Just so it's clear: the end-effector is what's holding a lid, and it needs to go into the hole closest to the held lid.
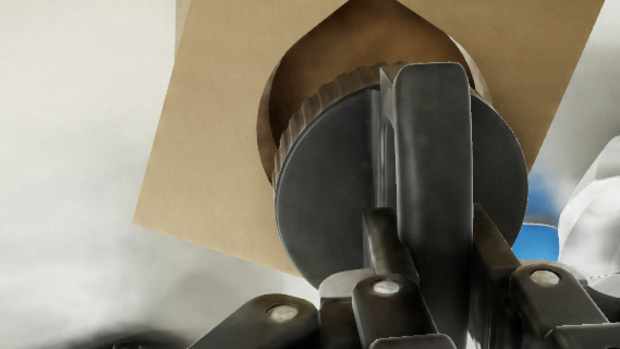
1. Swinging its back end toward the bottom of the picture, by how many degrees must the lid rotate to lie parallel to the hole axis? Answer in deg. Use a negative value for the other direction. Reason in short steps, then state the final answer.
Leading end at [391, 177]
50 mm back along its center line: [425, 258]
If it were straight, that would be at [401, 240]
The difference has a component of 19.0 px toward the bottom of the picture
At about 4.1 px/mm, that's 19.0 / 4.1 = 4.6 mm
Its back end leans asin(4.6 / 50) = 5° that way, so its leading end points toward the top of the picture
=> -5
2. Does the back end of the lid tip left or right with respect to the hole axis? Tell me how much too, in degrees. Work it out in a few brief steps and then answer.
Leading end at [391, 177]
50 mm back along its center line: [425, 258]
If it were straight, that would be at [401, 240]
The difference has a component of 25.2 px right
At about 4.41 px/mm, that's 25.2 / 4.41 = 5.7 mm
Its back end leans asin(5.7 / 50) = 7° that way, so its leading end points left
=> Right, 7 deg
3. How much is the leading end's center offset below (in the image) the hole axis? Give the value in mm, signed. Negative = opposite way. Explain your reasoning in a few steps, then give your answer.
Leading end at [391, 177], hole at [374, 133]
Gap along the axis ≈ 11.9 mm
Pushed straight in, it lands at [389, 166]
Its miss has a component of 33.5 px toward the bottom of the picture
Scale that way ≈ 3.2 px/mm
Offset = 33.5 / 3.2 = 10.5 mm
=> 10.5
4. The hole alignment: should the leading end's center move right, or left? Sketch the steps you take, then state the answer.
Leading end at [391, 177], hole at [374, 133]
Gap along the axis ≈ 11.9 mm
Pushed straight in, it lands at [389, 166]
Its miss has a component of 15.6 px right
Scale that way ≈ 3.29 px/mm
Offset = 15.6 / 3.29 = 4.7 mm
=> Left
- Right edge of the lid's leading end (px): [507, 173]
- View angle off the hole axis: 13 deg
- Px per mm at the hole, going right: 3.3
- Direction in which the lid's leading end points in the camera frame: [-0.09, -0.39, 0.92]
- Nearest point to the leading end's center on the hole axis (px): [375, 142]
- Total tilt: 8 deg
